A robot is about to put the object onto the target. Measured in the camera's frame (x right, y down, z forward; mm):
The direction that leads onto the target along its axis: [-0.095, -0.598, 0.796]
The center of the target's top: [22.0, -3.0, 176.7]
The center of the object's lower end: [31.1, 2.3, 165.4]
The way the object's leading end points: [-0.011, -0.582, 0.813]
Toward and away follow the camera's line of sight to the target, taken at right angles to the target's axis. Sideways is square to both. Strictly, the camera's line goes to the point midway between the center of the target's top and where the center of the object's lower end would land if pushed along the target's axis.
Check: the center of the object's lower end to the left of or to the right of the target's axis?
Right

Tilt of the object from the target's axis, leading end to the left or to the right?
Right

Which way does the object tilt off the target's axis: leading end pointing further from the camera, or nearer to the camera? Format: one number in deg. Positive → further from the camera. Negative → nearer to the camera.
3
